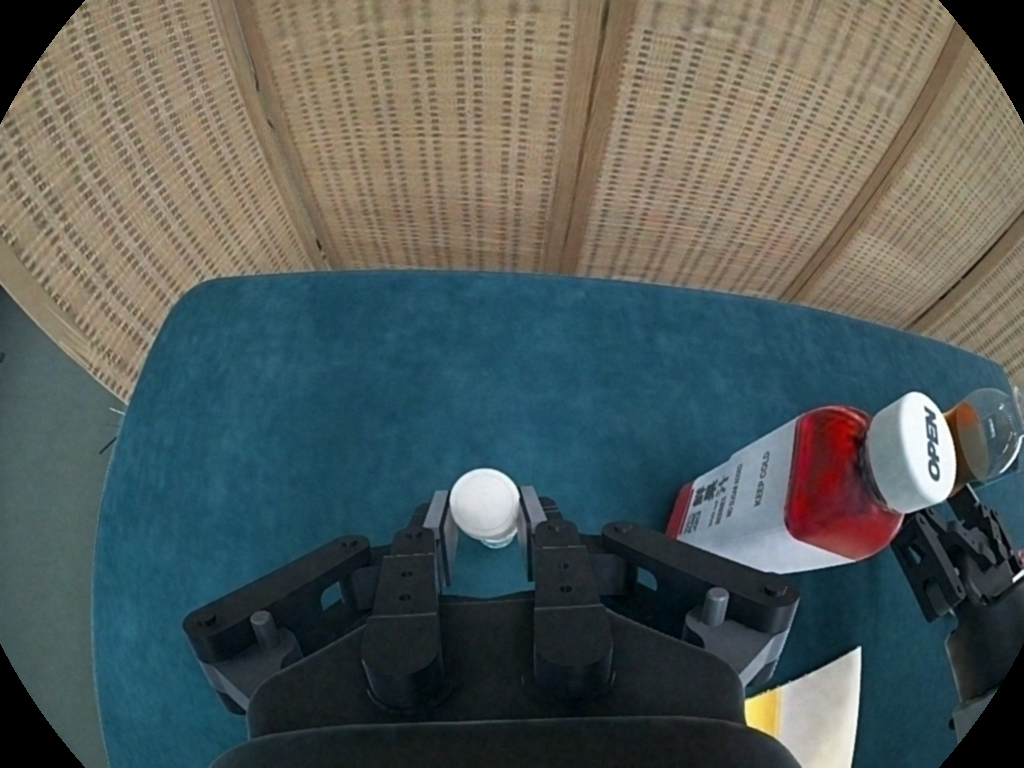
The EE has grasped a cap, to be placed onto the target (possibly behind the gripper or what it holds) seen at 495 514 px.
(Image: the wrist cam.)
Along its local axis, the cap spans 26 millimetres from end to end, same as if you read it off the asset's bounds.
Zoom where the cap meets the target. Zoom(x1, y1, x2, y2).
zoom(420, 460, 540, 580)
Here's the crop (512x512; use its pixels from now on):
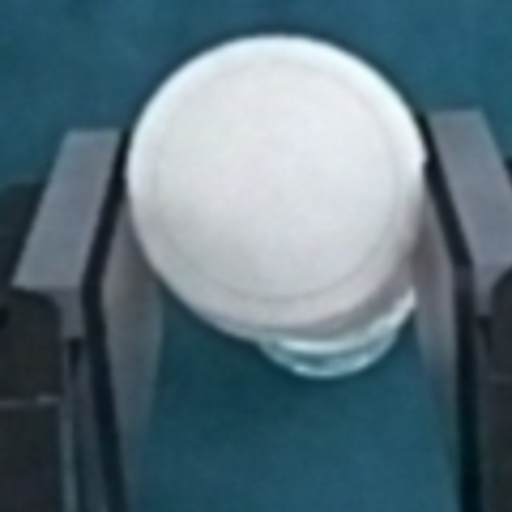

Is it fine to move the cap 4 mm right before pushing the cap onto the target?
Yes. It's already straight, so go ahead.

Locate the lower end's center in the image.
(278, 215)

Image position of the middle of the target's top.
(321, 231)

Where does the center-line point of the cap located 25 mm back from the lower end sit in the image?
(276, 182)

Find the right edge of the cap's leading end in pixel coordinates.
(407, 217)

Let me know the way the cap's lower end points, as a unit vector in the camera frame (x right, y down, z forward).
[-0.06, 0.42, 0.91]

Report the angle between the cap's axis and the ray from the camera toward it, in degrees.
7°

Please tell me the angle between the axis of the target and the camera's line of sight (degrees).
7°

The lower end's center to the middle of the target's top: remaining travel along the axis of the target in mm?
Hard to tell from nearly end-on: roughly 7 to 26 mm. A side view would help.

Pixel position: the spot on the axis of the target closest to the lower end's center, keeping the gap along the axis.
(319, 215)

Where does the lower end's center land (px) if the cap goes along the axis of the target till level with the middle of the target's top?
(282, 232)
